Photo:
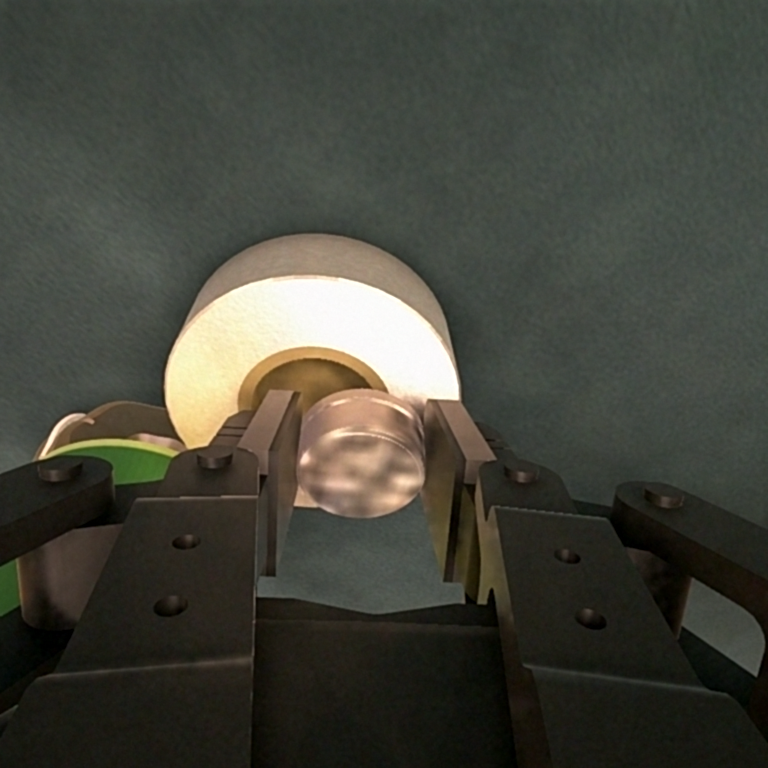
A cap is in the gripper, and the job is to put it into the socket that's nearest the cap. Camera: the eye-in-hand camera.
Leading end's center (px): (361, 437)
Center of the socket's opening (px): (315, 410)
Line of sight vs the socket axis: 39.4 degrees
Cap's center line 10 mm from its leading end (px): (361, 469)
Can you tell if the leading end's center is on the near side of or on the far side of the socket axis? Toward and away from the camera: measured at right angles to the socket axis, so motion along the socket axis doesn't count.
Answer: Far side
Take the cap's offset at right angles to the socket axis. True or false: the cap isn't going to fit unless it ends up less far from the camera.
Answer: True
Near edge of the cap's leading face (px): (365, 388)
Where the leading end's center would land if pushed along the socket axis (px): (361, 422)
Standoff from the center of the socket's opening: 5.2 mm
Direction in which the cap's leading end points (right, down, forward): [-0.02, -0.60, 0.80]
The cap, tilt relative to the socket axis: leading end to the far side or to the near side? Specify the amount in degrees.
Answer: 0.5 degrees to the near side
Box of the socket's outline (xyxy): [251, 358, 378, 456]
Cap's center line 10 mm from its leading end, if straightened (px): (361, 469)
